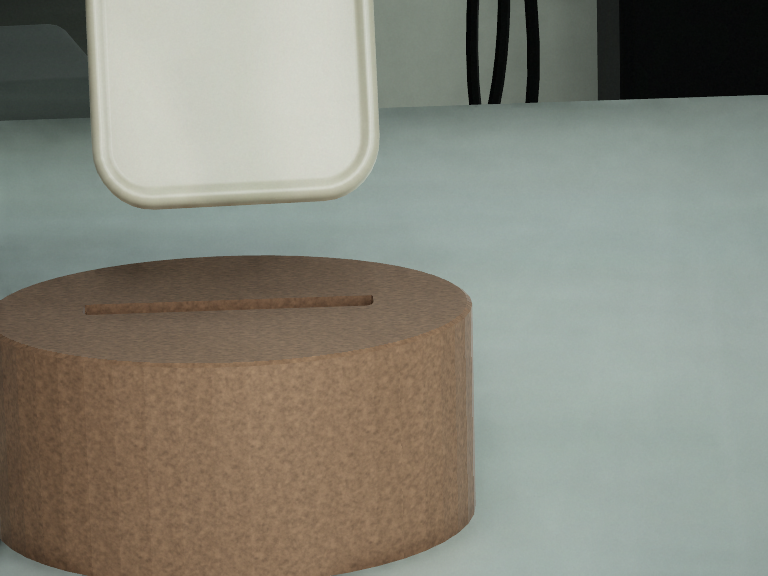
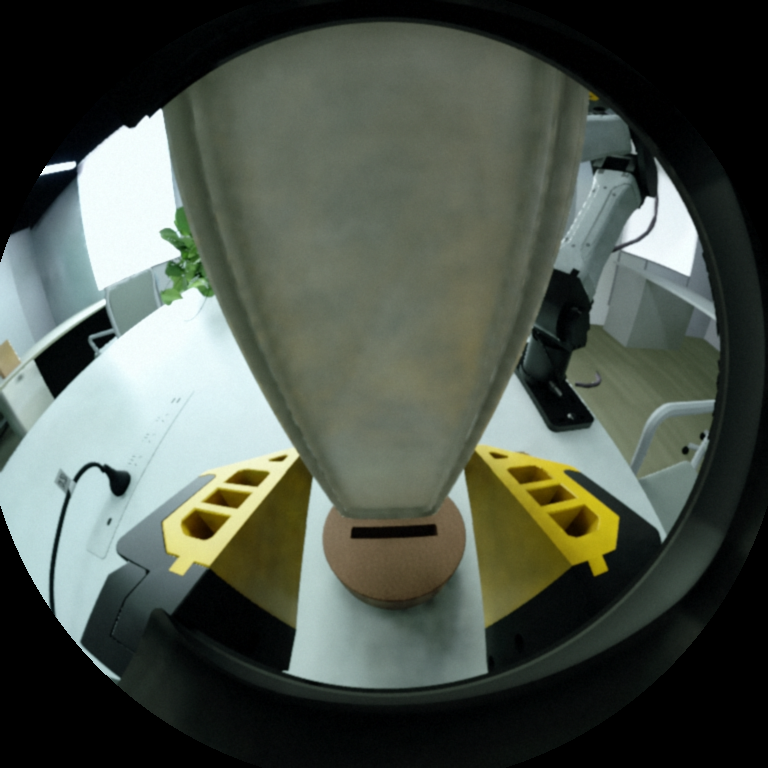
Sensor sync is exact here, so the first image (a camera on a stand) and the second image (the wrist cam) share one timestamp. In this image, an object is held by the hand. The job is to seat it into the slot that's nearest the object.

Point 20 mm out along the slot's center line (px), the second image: (393, 519)
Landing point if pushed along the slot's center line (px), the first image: (241, 309)
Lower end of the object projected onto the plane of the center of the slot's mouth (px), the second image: (390, 527)
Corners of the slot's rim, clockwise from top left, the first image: (84, 304), (372, 295), (374, 305), (82, 315)
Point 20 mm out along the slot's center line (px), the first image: (224, 203)

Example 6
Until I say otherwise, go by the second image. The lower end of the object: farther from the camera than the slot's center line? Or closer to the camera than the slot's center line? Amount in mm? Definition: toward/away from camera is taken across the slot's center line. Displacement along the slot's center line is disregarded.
Farther, 4 mm

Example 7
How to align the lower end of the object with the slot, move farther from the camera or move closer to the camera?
Closer

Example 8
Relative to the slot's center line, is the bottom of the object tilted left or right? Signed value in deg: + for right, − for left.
-1
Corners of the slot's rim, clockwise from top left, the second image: (351, 526), (436, 523), (437, 535), (350, 538)
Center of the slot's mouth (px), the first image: (228, 305)
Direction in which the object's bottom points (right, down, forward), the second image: [0.02, 0.64, 0.76]
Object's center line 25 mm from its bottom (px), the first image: (232, 73)
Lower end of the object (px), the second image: (389, 513)
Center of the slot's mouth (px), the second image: (394, 532)
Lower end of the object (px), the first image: (238, 205)

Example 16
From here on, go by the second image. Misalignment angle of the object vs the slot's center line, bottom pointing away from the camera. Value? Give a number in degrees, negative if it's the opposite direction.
14

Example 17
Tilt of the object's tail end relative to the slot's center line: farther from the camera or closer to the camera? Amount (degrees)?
Closer, 14 degrees
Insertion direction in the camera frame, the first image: [0.02, 0.98, 0.22]
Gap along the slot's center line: 20 mm
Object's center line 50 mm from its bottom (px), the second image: (388, 487)

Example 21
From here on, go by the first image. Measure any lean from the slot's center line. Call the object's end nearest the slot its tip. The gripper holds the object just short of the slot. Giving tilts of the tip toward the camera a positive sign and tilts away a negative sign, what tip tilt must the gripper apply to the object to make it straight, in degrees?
-14°
